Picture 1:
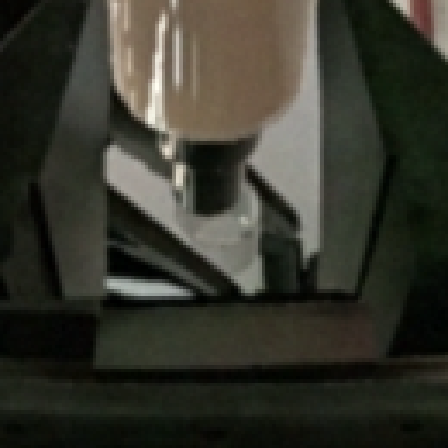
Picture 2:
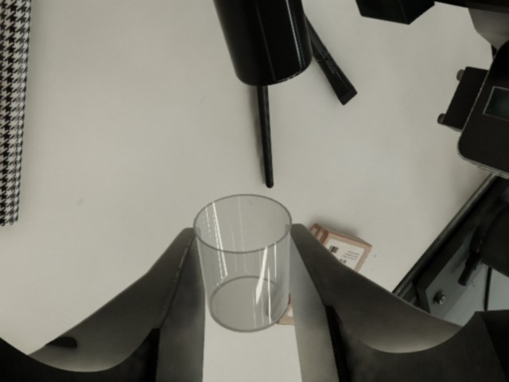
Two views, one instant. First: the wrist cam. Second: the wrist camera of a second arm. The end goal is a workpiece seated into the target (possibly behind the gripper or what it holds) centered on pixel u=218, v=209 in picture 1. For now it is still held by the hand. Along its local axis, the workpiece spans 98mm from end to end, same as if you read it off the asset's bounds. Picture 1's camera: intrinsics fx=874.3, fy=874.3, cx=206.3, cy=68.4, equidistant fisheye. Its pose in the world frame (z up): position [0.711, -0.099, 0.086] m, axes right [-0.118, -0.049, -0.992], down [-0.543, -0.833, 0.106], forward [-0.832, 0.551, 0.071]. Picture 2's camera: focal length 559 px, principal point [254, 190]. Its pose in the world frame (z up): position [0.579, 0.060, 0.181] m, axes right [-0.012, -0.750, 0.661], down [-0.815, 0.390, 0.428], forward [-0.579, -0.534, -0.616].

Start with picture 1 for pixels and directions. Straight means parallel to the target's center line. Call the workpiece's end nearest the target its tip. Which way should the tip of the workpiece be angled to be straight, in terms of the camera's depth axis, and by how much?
Away from the camera, 11°
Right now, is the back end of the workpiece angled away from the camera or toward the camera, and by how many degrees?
Away from the camera, 11 degrees
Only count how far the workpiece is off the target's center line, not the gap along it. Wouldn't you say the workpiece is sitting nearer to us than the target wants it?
Yes
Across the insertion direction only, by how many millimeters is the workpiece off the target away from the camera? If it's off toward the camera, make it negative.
-10.1 mm
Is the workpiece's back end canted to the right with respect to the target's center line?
yes
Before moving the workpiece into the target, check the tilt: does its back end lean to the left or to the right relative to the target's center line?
right
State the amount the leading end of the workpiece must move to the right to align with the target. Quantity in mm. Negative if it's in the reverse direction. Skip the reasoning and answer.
+2.0
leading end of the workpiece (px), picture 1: [207, 190]
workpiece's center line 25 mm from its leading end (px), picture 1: [208, 116]
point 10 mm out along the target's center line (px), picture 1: [216, 193]
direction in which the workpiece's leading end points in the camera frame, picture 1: [-0.01, 0.71, 0.70]
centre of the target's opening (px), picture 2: [242, 221]
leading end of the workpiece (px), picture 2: [275, 68]
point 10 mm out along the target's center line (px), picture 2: [240, 184]
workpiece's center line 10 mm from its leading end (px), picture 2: [262, 22]
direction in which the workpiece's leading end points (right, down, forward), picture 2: [0.26, 0.77, 0.59]
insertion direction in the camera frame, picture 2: [0.04, 0.83, 0.55]
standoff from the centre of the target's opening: 33.8 mm
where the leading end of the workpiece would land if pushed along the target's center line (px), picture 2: [278, 205]
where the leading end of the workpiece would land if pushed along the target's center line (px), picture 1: [216, 245]
